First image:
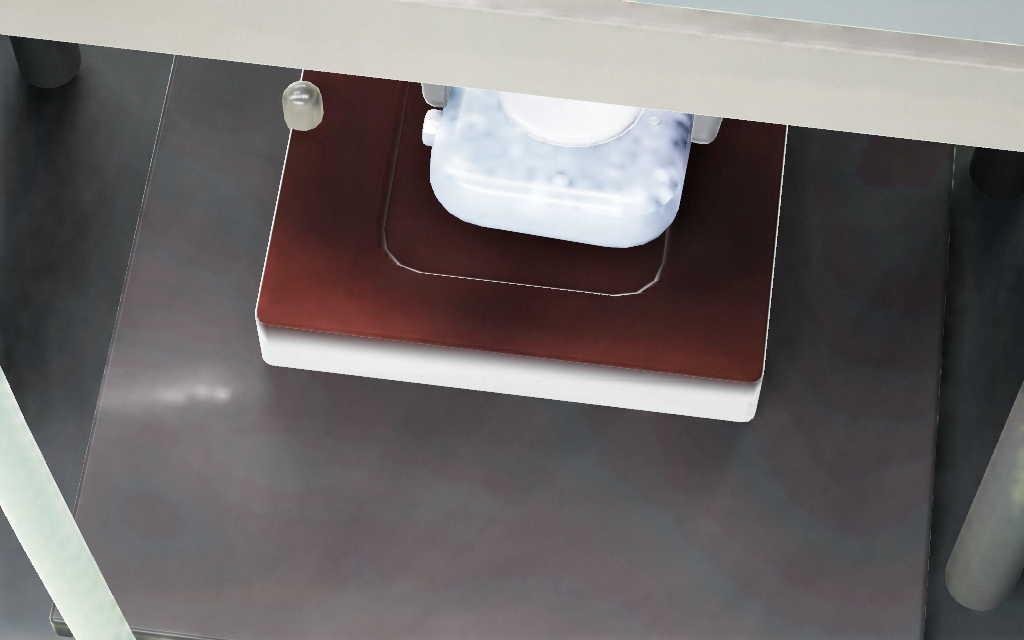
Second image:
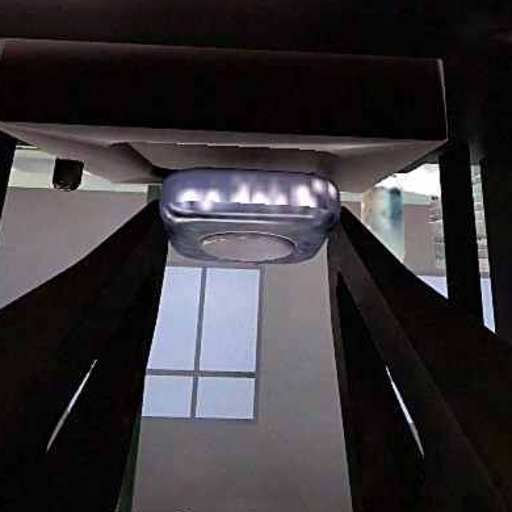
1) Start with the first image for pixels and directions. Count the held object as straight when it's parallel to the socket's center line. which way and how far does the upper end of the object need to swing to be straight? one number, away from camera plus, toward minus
-13°
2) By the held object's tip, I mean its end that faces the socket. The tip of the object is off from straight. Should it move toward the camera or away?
away
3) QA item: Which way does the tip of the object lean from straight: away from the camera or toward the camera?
The tip leans 13° toward the camera.
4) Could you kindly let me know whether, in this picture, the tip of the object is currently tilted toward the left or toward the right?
The tip is tilted toward the left.
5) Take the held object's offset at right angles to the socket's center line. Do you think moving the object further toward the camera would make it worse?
Yes
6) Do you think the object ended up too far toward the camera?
Yes
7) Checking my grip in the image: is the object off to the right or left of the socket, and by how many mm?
Right, 4.8 mm
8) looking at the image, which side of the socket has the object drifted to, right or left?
right
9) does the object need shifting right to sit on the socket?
no
